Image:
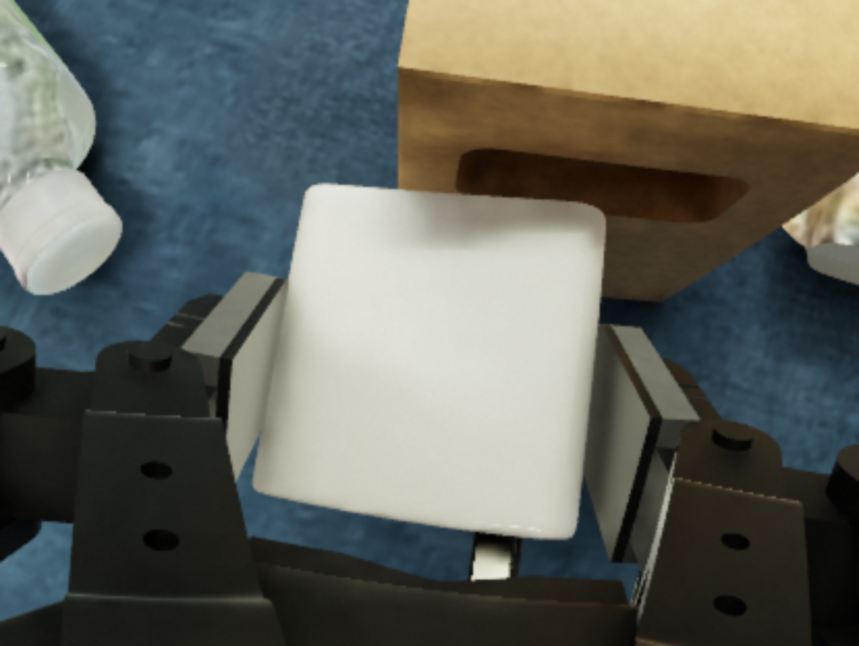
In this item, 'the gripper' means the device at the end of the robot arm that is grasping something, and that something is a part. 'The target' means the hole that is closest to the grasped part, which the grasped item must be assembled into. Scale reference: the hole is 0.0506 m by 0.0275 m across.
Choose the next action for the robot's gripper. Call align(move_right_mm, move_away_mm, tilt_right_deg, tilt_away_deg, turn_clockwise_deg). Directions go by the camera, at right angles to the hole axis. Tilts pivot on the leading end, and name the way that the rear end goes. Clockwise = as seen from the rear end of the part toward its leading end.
align(23.9, 3.3, 1, 0, 13)

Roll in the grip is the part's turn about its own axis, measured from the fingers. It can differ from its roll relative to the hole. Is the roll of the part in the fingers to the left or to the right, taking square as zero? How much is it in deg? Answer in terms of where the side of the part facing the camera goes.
left, 13.8 degrees
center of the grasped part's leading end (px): (458, 216)
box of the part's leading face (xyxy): [296, 178, 606, 246]
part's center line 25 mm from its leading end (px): (438, 361)
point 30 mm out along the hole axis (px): (587, 359)
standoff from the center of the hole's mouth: 8.0 mm
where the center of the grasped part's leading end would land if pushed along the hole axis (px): (464, 172)
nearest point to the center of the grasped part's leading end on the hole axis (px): (596, 233)
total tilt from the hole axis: 0.6 degrees
